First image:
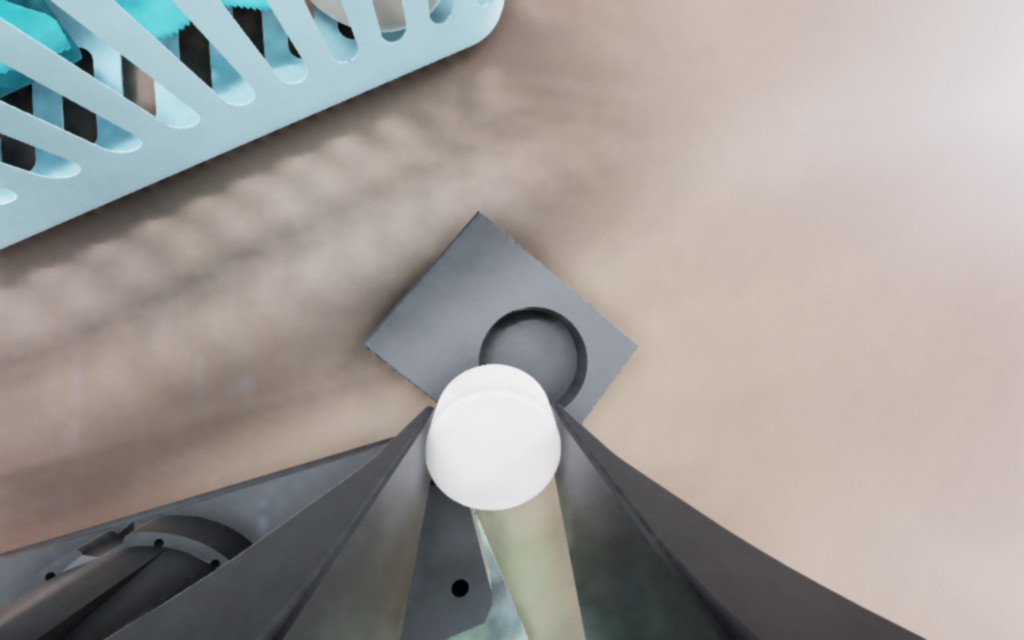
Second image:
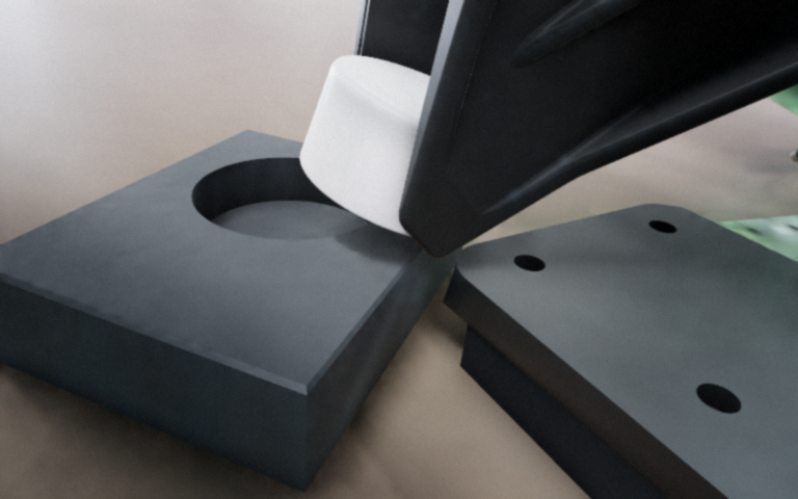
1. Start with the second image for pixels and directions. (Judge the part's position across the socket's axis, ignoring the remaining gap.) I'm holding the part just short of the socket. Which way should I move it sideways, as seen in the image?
Left.
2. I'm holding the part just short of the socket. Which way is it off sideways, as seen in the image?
Right.
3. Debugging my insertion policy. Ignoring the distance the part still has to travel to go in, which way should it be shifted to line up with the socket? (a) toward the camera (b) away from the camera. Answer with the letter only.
b
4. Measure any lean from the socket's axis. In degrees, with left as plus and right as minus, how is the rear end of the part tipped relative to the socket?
-16°
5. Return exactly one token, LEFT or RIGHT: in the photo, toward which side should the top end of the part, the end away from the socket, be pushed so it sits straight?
LEFT
